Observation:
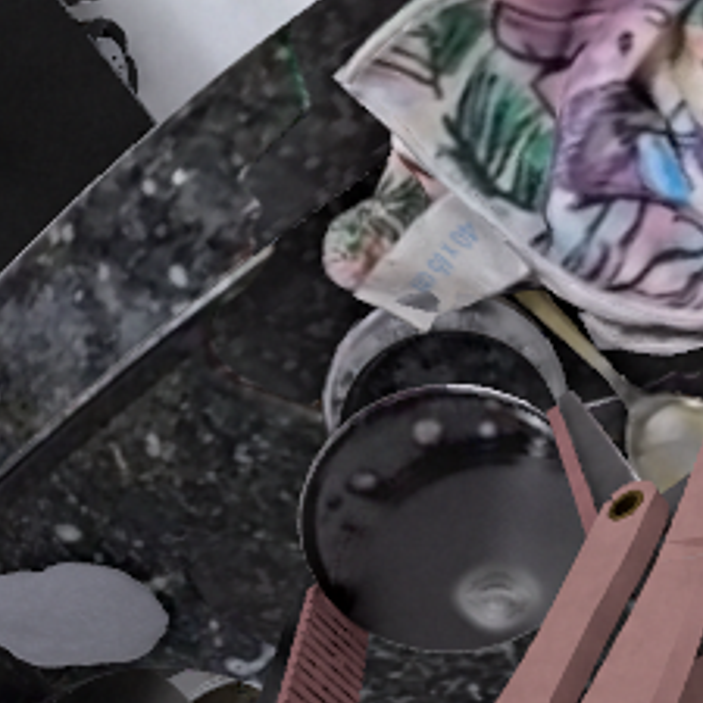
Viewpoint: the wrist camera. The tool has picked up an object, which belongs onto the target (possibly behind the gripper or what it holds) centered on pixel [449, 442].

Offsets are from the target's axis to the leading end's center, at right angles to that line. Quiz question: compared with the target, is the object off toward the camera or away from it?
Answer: Toward it
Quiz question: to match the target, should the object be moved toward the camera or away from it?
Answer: Away from it
